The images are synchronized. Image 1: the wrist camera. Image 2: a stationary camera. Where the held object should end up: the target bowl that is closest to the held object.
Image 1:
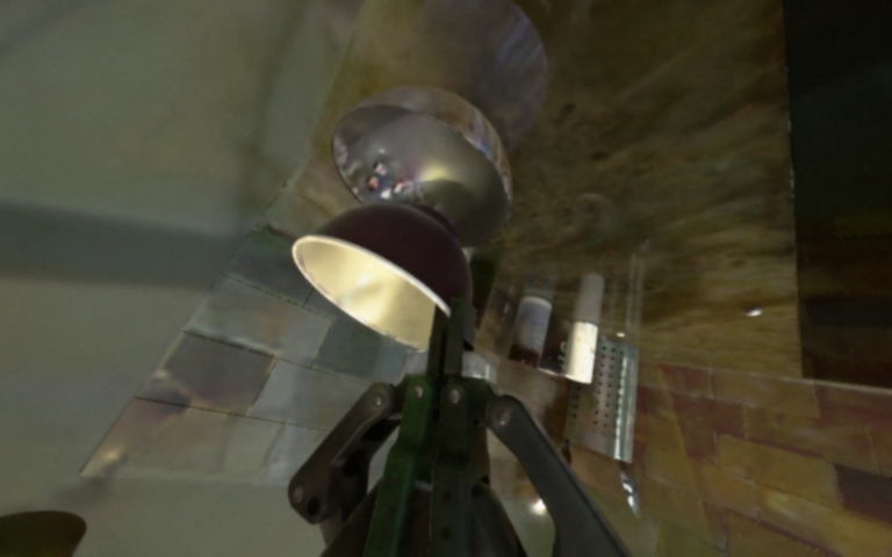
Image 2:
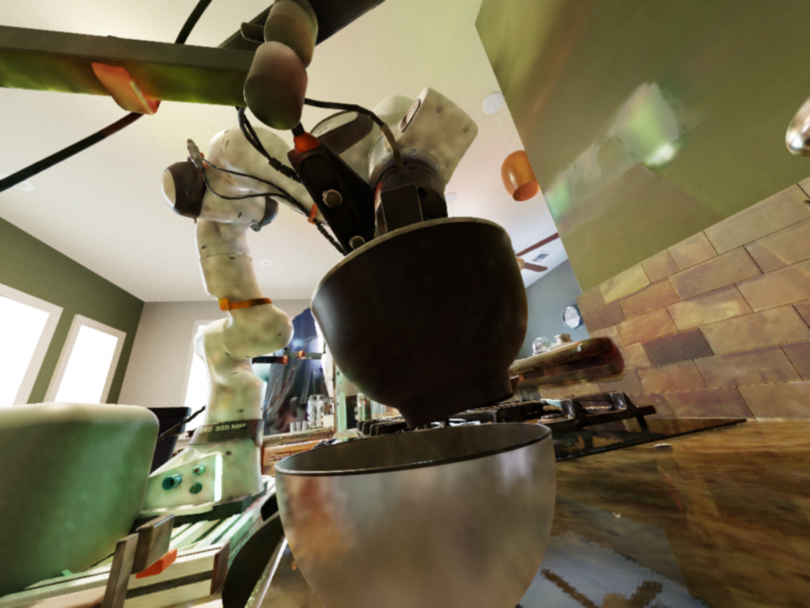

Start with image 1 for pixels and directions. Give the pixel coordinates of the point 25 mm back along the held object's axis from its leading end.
[410, 256]
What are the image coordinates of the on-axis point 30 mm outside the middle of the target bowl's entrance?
[402, 233]
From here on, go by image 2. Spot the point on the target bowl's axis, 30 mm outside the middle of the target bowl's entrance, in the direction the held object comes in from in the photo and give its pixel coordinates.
[406, 377]
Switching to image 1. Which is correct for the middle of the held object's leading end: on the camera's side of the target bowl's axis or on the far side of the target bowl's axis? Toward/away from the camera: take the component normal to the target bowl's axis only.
Far side
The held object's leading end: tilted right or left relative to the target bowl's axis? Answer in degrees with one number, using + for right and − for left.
+8
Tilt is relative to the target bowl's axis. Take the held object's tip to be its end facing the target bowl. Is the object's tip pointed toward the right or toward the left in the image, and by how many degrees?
Toward the right, 8°
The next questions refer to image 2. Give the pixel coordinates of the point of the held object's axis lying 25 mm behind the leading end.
[441, 360]
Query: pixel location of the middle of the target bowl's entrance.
[413, 440]
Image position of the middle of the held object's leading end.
[460, 410]
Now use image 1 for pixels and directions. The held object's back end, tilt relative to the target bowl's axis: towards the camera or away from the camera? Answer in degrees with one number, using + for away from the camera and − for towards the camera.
-8
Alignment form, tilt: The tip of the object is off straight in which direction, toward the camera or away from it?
The tip is off straight by 8° away from the camera.
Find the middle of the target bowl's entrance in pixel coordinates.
[419, 196]
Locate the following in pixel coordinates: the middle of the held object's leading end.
[426, 232]
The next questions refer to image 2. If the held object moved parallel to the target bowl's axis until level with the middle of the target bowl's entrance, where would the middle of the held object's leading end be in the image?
[465, 435]
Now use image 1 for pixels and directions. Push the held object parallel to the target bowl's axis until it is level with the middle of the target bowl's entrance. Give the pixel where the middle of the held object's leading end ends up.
[431, 220]
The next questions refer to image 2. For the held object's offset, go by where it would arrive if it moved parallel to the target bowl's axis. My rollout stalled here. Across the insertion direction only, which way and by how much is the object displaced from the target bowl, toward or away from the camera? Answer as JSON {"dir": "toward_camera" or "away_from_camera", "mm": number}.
{"dir": "toward_camera", "mm": 6}
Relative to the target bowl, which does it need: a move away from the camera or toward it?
away
